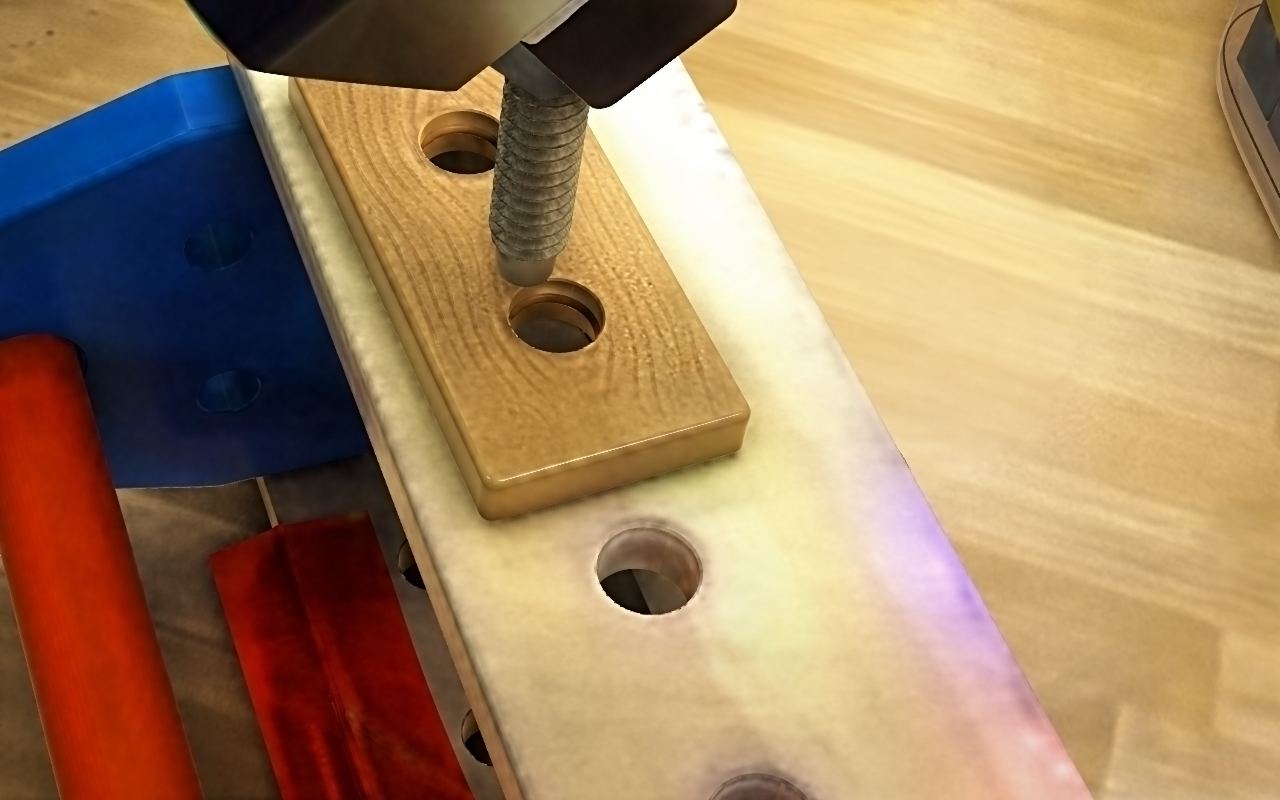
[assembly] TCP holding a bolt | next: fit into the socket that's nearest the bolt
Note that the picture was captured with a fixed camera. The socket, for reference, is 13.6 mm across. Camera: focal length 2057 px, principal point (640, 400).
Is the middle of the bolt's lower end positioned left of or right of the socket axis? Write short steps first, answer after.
Bottom at (524, 266), socket at (556, 314)
Gap along the axis ≈ 5.4 mm
Pushed straight in, it lands at (521, 292)
Its miss has a component of 37.2 px left
Scale that way ≈ 7.02 px/mm
Offset = 37.2 / 7.02 = 5.3 mm
Final answer: Left
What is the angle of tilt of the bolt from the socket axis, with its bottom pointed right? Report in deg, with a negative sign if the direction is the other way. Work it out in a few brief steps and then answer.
Bottom at (524, 266)
30 mm back along its center line: (544, 113)
If it were straight, that would be at (540, 112)
The difference has a component of 4.4 px right
At about 7.72 px/mm, that's 4.4 / 7.72 = 0.6 mm
Its top leans asin(0.6 / 30) = 1° that way, so its bottom points left
Final answer: -1
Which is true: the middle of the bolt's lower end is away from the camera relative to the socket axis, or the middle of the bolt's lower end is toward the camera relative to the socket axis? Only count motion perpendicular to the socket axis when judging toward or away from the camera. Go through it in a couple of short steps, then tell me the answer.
Bottom at (524, 266), socket at (556, 314)
Gap along the axis ≈ 5.4 mm
Pushed straight in, it lands at (521, 292)
Its miss has a component of 18.4 px away from the camera
Scale that way ≈ 5.27 px/mm
Offset = 18.4 / 5.27 = 3.5 mm
Final answer: Away
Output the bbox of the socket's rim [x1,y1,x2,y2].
[508, 279, 603, 351]
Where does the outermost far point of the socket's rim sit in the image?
(560, 279)
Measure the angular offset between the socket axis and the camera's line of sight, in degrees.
41 degrees
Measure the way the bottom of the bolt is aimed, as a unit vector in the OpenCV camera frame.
[-0.13, 0.61, 0.78]
